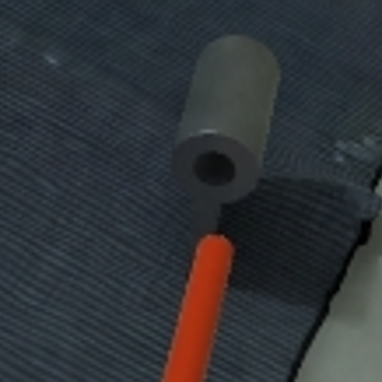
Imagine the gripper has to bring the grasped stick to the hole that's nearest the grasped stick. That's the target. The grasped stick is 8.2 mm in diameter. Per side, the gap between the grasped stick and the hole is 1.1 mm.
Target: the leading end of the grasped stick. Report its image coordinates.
(216, 248)
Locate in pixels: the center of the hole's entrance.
(214, 169)
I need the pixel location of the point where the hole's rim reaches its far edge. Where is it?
(210, 185)
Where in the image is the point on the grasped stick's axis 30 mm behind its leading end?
(192, 343)
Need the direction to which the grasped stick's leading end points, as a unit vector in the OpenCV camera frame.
[0.18, -0.74, 0.65]
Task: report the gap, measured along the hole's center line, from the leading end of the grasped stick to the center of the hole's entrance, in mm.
28.5 mm
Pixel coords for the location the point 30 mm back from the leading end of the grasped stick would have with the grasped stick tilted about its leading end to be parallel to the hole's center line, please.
(193, 346)
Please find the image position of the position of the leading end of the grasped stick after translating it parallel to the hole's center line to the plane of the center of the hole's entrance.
(234, 166)
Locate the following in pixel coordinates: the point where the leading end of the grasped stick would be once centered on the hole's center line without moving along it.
(194, 250)
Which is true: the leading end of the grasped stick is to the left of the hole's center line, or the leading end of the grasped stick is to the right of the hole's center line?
Right
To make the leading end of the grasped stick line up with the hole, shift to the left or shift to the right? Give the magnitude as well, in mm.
Left, 4.5 mm
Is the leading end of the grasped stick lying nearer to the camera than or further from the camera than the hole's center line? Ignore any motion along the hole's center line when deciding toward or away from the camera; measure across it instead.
Nearer
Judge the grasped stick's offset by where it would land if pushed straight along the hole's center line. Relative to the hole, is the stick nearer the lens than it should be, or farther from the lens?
Nearer
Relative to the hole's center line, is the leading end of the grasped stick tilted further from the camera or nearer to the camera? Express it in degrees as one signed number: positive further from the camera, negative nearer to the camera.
1
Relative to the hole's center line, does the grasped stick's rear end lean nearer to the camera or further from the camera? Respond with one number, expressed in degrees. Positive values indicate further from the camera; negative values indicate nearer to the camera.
-1
